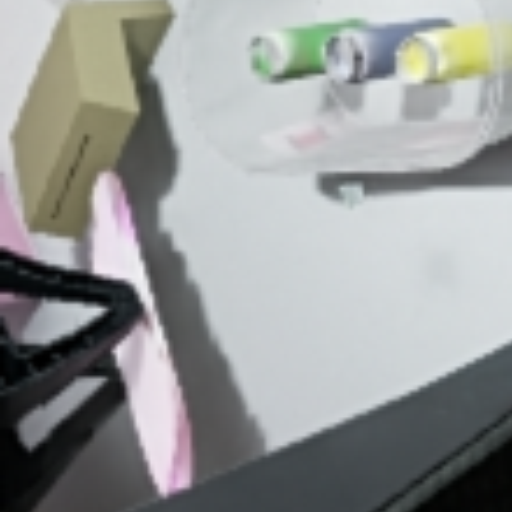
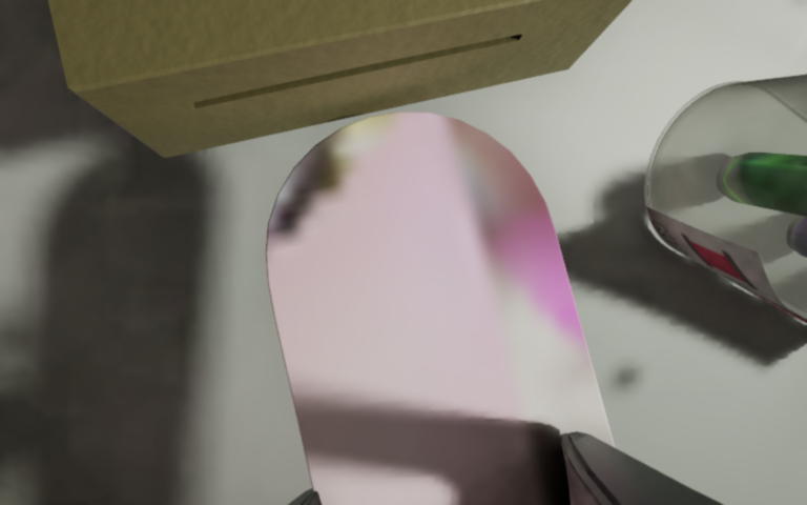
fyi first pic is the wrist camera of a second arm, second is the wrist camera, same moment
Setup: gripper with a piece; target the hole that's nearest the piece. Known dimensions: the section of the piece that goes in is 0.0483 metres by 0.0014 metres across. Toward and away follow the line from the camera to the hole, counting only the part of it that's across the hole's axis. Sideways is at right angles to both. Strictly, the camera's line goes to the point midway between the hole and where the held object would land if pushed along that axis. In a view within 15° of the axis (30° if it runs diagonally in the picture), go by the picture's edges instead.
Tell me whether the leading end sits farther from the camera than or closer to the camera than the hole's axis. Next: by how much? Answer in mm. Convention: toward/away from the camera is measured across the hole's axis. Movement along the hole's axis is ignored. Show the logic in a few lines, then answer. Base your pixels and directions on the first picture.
The first picture: leading end at [96, 185], hole at [70, 177]
The second picture: leading end at [376, 115], hole at [363, 69]
Let g be the gap along the axis, d the offset away from the first picture's camera, and s the offset to the right in the first picture
s ≈ 10.5 mm
In the first picture it looks 4.5 mm out along the axis: 0.77 g + 0.64 d - 0.01 s = 4.5
In the second picture it looks 0.0 mm across the axis (right is positive): -0.94 d + 0.34 s = 0.0
Solving: g = 2.8 mm, d = 3.8 mm
Answer: Farther, 3.8 mm

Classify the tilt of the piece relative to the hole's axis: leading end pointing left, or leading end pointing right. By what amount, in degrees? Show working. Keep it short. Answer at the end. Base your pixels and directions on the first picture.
Leading end at [96, 185]
50 mm back along its center line: [124, 296]
If it were straight, that would be at [124, 295]
The difference has a component of 0.7 px left
At about 2.44 px/mm, that's 0.7 / 2.44 = 0.3 mm
Its rear end leans asin(0.3 / 50) = 0° that way
Answer: 0 deg

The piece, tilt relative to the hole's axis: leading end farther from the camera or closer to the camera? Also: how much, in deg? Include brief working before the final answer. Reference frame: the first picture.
If it were straight, the piece would be seen about 51° from end-on
It's seen about 51° from end-on
Its rear end leans 51 - 51 = 0°
Answer: 0 deg

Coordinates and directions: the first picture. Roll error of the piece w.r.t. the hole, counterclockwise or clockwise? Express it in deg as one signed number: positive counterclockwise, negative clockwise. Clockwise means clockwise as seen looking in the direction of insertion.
5

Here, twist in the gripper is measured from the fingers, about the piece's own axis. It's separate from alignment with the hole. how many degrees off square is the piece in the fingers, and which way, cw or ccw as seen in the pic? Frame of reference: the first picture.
9° cw
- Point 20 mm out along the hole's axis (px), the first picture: [79, 220]
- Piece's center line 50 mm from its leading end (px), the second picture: [451, 410]
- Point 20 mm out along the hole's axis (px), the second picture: [399, 202]
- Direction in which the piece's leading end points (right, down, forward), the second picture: [-0.25, -0.97, 0.07]
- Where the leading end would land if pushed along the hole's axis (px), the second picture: [371, 100]
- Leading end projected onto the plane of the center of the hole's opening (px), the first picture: [95, 179]
